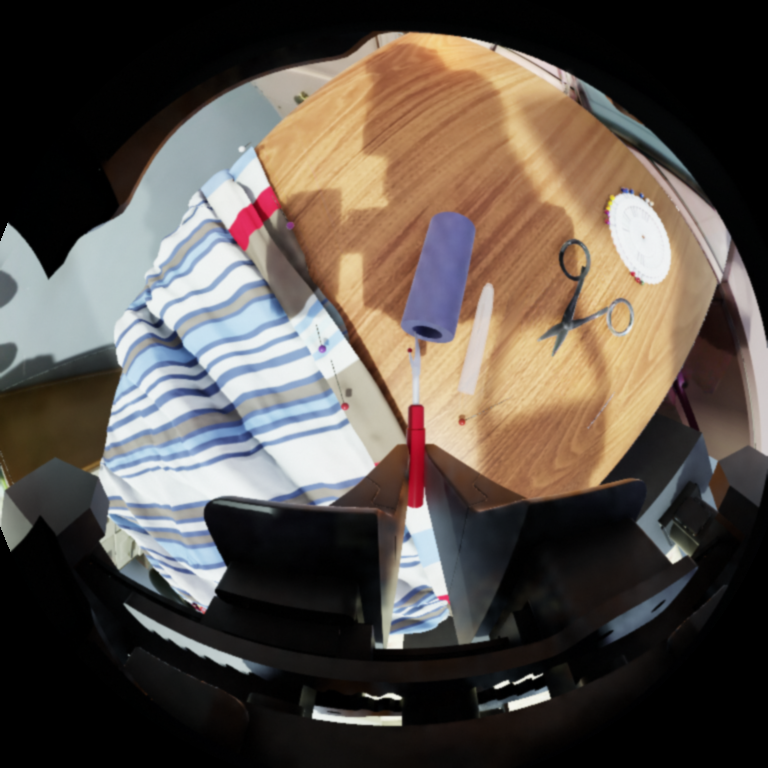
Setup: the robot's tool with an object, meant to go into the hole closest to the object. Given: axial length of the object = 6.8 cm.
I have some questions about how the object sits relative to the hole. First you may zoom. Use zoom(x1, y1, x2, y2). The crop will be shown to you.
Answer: zoom(330, 290, 450, 410)
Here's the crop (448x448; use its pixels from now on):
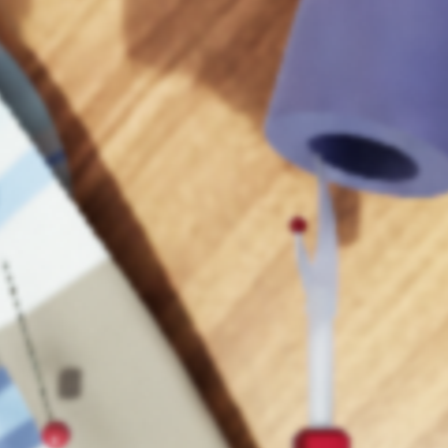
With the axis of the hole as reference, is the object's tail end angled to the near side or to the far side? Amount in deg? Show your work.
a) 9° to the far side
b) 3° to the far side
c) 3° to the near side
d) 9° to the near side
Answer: If it were straight, the object would be seen about 70° from end-on
It's seen about 79° from end-on
Its tail end leans 79 - 70 = 9° to the far side, so its leading end points to the near side
Answer: a
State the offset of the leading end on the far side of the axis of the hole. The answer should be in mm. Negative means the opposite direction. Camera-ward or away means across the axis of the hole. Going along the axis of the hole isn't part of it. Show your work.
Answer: Leading end at (319, 152), hole at (362, 158)
Gap along the axis ≈ 0.7 mm
Pushed straight in, it lands at (321, 145)
Its miss has a component of 1.3 px to the near side
Scale that way ≈ 3.39 px/mm
Offset = 1.3 / 3.39 = 0.4 mm
Answer: -0.4
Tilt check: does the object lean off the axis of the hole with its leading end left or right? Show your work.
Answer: Leading end at (319, 152)
20 mm back along its center line: (322, 350)
If it were straight, that would be at (267, 340)
The difference has a component of 56.0 px right
At about 10.18 px/mm, that's 56.0 / 10.18 = 5.5 mm
Its tail end leans asin(5.5 / 20) = 16° that way, so its leading end points left
Answer: Left
